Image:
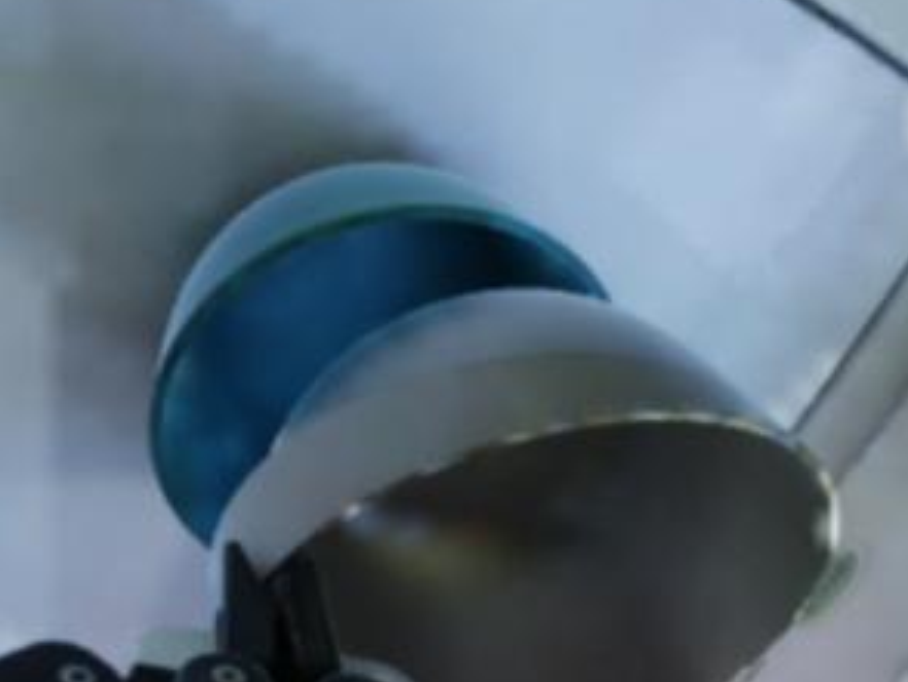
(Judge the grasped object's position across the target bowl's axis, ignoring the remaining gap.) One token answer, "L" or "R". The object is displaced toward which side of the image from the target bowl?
R

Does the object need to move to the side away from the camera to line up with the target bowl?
Yes

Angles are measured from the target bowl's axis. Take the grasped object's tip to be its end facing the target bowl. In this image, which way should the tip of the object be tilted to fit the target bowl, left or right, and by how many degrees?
Left, 4 degrees

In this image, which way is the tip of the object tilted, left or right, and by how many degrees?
Right, 4 degrees

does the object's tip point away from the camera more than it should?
no

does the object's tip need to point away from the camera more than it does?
yes

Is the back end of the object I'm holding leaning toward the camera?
No.
